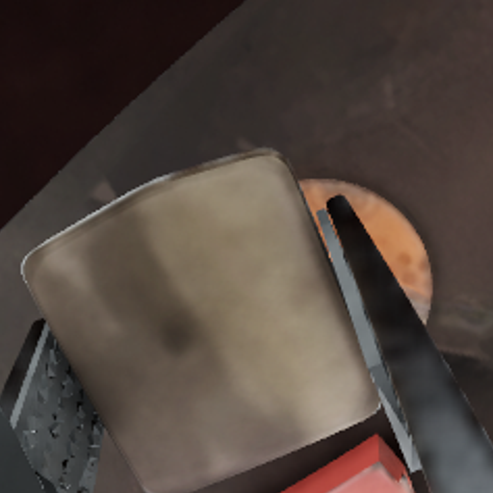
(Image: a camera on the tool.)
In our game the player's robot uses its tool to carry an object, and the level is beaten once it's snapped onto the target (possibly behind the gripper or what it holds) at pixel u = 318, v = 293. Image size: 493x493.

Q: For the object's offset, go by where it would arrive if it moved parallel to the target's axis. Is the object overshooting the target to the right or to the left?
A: left

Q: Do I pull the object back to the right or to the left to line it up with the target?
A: right

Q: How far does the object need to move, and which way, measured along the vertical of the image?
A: 25.0 mm toward the bottom
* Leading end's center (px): (207, 318)
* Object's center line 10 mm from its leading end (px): (200, 334)
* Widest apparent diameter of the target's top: 228 px
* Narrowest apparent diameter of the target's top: 218 px
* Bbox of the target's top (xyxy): [205, 179, 431, 398]
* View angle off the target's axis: 15°
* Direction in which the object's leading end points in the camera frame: [0.11, -0.18, 0.98]
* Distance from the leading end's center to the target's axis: 37.4 mm
